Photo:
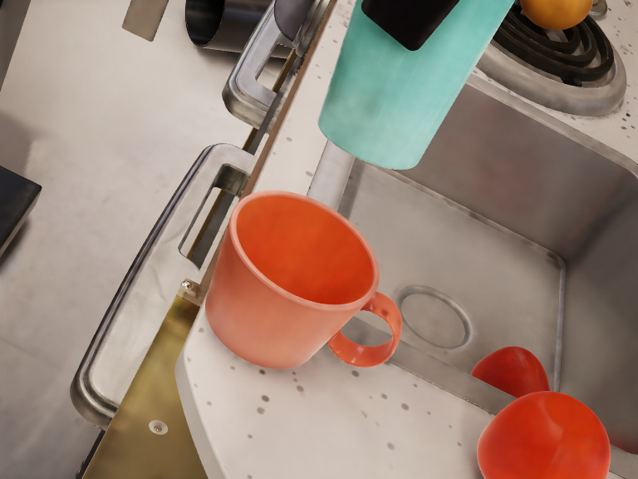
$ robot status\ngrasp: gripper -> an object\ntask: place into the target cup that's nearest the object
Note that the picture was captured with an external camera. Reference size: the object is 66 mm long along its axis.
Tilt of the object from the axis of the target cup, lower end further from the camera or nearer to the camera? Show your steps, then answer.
If it were straight, the object would be seen about 59° from end-on
It's seen about 70° from end-on
Its upper end leans 70 - 59 = 11° further from the camera, so its lower end points nearer to the camera
Final answer: Nearer
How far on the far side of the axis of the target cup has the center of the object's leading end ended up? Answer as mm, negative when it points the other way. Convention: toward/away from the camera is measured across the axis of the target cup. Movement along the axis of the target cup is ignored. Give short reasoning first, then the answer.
Lower end at [367, 142], target cup at [306, 246]
Gap along the axis ≈ 46.4 mm
Pushed straight in, it lands at [309, 237]
Its miss has a component of 9.4 px further from the camera
Scale that way ≈ 1.66 px/mm
Offset = 9.4 / 1.66 = 5.7 mm
Final answer: 5.7
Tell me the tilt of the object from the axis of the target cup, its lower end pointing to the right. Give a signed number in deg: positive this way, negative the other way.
7
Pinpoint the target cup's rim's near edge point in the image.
[282, 287]
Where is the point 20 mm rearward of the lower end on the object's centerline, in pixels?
[390, 90]
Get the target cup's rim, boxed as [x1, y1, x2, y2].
[236, 193, 374, 303]
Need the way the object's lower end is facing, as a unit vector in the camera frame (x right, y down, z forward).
[-0.37, 0.83, 0.42]
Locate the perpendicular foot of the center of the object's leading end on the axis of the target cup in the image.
[364, 151]
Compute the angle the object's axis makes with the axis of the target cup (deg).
13°
